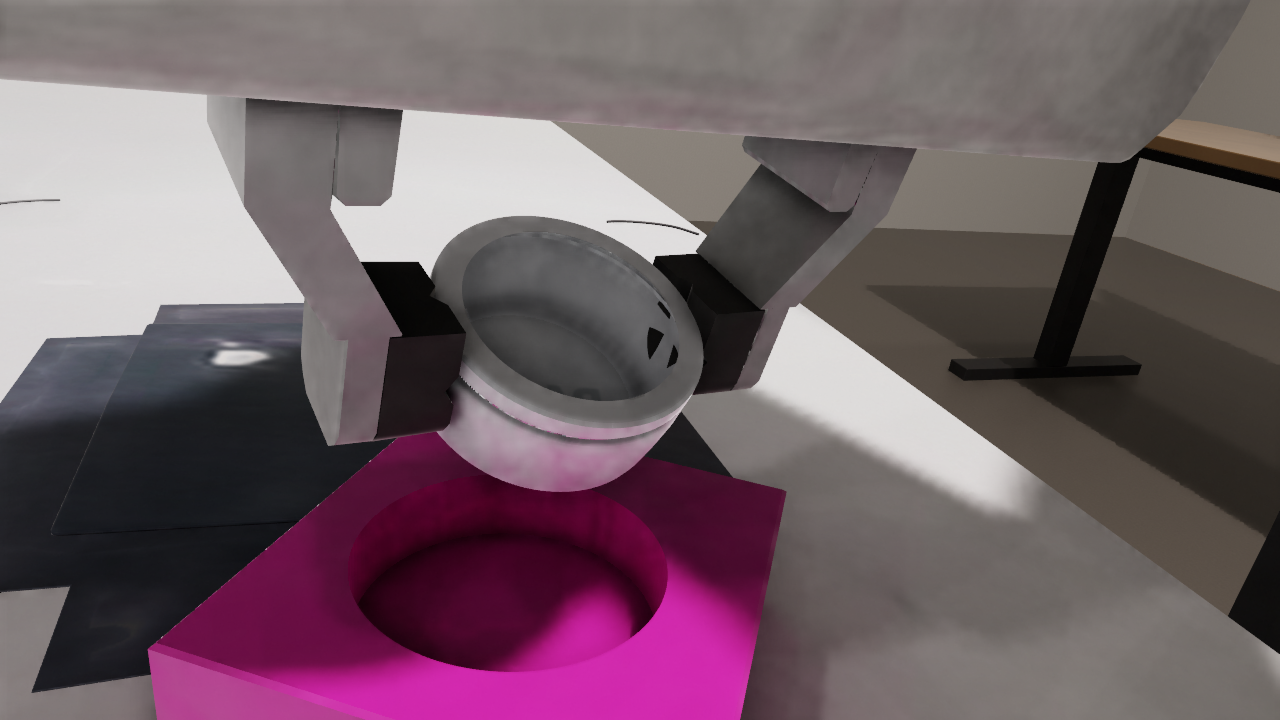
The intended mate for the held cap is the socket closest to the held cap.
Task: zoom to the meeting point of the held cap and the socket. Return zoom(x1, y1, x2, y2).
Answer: zoom(180, 40, 860, 720)
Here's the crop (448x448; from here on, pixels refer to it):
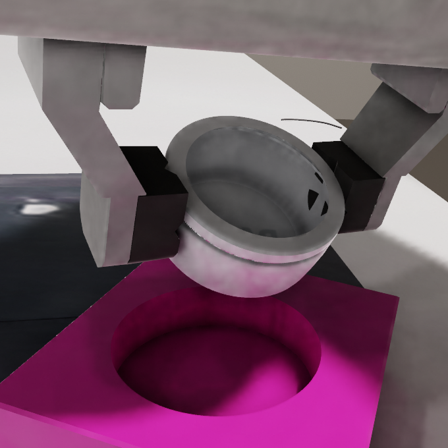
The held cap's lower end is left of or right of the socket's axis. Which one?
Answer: right
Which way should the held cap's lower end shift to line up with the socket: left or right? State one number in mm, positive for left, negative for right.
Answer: +1
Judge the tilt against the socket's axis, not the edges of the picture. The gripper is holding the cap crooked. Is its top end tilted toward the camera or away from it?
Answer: toward
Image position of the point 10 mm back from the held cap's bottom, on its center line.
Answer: (247, 205)
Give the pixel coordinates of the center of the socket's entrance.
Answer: (219, 340)
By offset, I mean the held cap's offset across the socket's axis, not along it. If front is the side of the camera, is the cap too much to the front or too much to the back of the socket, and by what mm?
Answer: Too much to the back, 23 mm.
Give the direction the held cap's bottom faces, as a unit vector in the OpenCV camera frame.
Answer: [-0.38, 0.64, 0.67]
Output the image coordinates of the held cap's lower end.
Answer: (233, 232)
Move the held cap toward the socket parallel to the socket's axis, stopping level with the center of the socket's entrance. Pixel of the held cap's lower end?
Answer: (229, 284)
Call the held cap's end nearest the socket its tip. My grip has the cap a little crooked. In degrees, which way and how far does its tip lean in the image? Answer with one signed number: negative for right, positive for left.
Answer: 14°
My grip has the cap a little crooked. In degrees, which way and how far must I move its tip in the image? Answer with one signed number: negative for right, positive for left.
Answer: -14°
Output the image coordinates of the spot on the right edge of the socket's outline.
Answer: (320, 345)
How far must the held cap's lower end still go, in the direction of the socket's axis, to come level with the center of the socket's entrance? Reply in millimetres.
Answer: 14 mm
